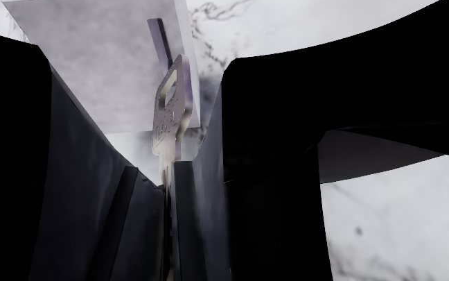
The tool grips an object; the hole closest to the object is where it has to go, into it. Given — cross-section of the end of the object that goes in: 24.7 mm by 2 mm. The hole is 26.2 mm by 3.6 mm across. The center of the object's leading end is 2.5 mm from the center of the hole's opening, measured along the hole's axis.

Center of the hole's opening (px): (164,56)
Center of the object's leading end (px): (170,72)
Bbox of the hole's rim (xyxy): [146, 17, 179, 86]
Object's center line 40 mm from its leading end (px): (168,227)
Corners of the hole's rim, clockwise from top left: (146,19), (161,17), (179,85), (167,86)
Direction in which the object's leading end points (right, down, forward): [-0.04, -0.89, 0.45]
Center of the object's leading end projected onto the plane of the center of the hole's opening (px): (170,65)
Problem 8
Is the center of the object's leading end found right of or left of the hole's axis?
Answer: Right
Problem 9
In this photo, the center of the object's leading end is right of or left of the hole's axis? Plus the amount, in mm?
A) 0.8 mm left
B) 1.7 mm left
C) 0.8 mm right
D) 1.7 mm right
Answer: D
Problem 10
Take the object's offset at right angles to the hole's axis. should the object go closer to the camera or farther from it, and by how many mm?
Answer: closer to the camera, 3.5 mm
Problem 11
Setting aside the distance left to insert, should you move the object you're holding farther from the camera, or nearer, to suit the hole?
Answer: Nearer
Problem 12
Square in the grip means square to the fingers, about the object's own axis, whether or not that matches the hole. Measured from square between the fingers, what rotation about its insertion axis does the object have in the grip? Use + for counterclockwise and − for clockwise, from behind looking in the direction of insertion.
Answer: -20°
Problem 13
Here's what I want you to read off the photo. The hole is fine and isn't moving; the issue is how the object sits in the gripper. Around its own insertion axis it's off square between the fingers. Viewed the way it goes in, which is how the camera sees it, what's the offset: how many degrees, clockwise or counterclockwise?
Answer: 20 degrees clockwise
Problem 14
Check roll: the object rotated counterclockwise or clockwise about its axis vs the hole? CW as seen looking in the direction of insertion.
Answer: Clockwise
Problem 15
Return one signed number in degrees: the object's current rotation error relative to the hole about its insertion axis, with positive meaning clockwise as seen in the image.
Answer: 29
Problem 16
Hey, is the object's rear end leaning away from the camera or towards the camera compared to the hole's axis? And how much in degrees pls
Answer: Away, 6°
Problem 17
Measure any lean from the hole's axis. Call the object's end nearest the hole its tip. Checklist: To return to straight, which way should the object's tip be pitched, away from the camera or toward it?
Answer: The tip should be pitched 6° away from the camera.
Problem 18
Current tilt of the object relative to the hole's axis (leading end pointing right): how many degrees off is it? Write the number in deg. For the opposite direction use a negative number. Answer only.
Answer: -1
